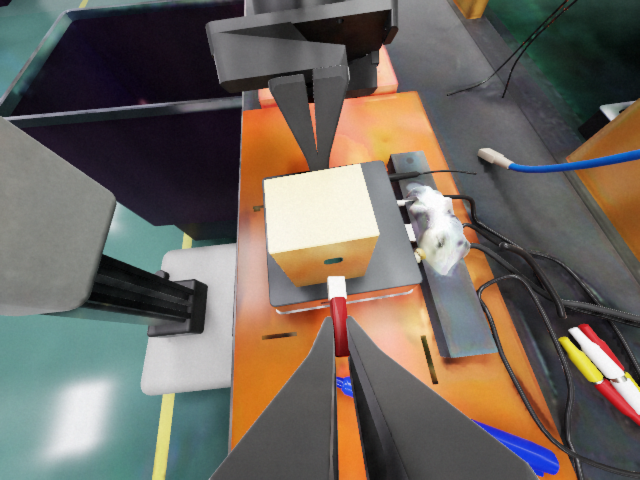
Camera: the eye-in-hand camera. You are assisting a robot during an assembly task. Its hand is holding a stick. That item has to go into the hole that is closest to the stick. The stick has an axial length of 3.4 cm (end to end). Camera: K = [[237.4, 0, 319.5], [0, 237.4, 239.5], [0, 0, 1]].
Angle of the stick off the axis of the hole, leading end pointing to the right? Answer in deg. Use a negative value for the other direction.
6
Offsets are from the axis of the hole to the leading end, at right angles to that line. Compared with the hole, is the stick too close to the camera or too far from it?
Too close
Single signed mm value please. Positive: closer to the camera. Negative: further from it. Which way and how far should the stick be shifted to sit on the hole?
-3.8
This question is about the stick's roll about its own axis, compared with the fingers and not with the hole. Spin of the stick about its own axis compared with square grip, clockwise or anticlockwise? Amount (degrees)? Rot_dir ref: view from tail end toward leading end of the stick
Unclear from this view: somewhere between 22° clockwise and 6° anticlockwise. A closer look or another angle would help.
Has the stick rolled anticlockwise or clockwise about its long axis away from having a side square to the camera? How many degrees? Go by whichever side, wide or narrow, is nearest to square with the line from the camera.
Can't tell exactly from this view: probably between 21° clockwise and 7° anticlockwise. A closer look or another angle would help.
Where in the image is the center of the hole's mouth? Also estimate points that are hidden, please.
(333, 261)
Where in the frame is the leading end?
(335, 277)
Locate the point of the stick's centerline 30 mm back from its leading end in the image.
(341, 346)
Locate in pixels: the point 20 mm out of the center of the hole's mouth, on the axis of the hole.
(340, 300)
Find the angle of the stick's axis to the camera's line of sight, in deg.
76°
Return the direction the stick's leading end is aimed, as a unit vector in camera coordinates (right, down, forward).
[-0.05, -0.92, 0.39]
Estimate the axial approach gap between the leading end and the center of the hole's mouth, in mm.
9.4 mm
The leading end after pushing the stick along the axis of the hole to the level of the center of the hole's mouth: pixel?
(332, 258)
